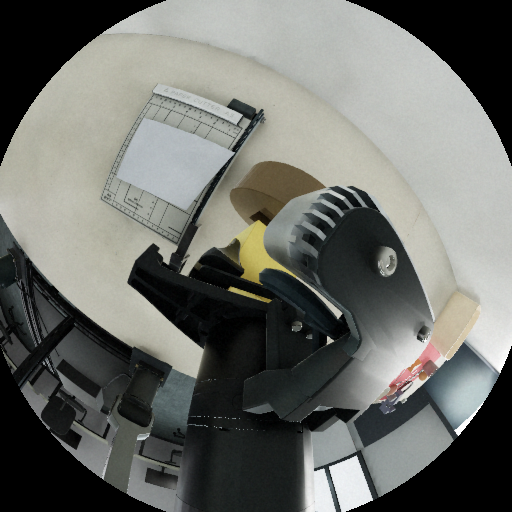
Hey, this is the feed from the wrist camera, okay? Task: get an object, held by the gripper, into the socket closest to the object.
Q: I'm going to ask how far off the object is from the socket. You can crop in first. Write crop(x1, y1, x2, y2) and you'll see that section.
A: crop(210, 190, 340, 320)
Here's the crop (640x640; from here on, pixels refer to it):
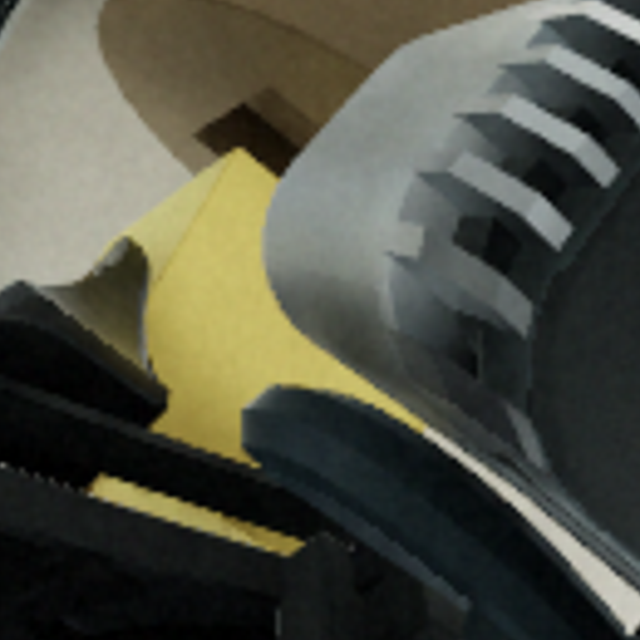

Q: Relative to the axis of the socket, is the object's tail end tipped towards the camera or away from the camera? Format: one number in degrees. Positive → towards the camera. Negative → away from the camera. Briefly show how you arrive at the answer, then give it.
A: If it were straight, the object would be seen about 79° from end-on
It's seen about 59° from end-on
Its tail end leans 79 - 59 = 20° towards the camera, so its leading end points away from the camera
Answer: 20

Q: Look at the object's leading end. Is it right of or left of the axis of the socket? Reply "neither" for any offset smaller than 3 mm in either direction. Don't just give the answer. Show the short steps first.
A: Leading end at (274, 283), socket at (331, 201)
Gap along the axis ≈ 22.6 mm
Pushed straight in, it lands at (331, 202)
Its miss has a component of 0.6 px right
Scale that way ≈ 4.52 px/mm
Offset = 0.6 / 4.52 = 0.1 mm
Answer: neither

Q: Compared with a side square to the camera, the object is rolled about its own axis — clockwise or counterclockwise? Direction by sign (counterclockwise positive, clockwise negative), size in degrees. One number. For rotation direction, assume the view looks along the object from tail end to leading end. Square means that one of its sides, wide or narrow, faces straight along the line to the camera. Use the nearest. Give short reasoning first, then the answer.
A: Across its leading end, its midline runs from (165, 198) to (372, 361)
Square to the camera, that would run from (149, 221) to (397, 346)
So it's rolled about 22° clockwise
Answer: -22

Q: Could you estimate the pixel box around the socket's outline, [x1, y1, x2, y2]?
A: [191, 85, 498, 286]

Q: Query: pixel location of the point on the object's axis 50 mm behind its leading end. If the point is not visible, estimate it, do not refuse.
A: (173, 482)

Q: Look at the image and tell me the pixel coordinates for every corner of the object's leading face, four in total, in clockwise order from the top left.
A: (108, 240), (238, 143), (462, 334), (299, 383)

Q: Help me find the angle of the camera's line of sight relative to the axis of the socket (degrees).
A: 72 deg

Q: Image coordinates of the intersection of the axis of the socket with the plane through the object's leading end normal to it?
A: (273, 282)
